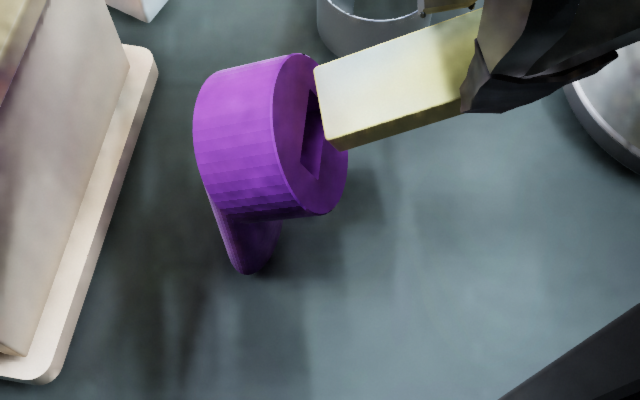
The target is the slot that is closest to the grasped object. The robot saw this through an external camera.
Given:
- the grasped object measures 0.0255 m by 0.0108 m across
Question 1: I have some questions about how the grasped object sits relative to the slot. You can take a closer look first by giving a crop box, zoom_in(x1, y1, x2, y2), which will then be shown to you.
zoom_in(200, 0, 520, 320)
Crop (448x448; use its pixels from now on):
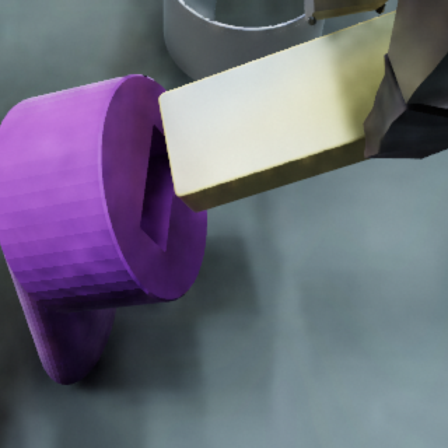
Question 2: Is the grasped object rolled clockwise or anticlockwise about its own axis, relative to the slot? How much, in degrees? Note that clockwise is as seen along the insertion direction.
anticlockwise, 10.3°
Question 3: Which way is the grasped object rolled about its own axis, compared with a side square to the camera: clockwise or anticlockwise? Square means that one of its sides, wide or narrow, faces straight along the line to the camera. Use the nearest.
clockwise
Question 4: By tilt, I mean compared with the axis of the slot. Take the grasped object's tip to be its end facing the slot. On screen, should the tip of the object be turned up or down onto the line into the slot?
up
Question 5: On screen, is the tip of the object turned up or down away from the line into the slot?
down
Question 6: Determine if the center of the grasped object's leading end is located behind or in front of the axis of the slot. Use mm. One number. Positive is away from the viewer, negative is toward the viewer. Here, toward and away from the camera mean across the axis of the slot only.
-4
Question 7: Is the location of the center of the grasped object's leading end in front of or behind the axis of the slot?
in front
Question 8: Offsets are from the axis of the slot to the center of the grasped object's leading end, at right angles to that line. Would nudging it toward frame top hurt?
Yes
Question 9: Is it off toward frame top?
Yes
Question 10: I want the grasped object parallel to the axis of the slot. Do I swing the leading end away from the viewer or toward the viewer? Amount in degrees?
away, 10.0°
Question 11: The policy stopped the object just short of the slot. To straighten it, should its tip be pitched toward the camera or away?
Its tip should be pitched away from the camera.
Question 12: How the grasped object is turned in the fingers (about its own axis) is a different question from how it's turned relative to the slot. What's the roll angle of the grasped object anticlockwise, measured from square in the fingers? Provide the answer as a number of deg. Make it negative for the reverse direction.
5.4
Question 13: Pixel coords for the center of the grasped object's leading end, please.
[174, 154]
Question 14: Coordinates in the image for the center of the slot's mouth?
[159, 187]
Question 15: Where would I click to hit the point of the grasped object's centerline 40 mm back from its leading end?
[351, 95]
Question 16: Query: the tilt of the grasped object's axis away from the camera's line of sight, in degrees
75.2°
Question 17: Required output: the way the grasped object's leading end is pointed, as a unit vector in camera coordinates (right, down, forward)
[-0.92, 0.27, 0.30]
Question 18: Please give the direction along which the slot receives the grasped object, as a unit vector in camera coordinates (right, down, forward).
[-0.89, 0.11, 0.45]
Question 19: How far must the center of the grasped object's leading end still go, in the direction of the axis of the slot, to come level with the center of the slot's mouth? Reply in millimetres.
7 mm
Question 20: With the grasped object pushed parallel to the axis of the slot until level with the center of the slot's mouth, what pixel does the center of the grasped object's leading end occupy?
[146, 159]
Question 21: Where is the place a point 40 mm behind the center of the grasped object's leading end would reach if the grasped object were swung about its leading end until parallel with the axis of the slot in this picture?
[351, 121]
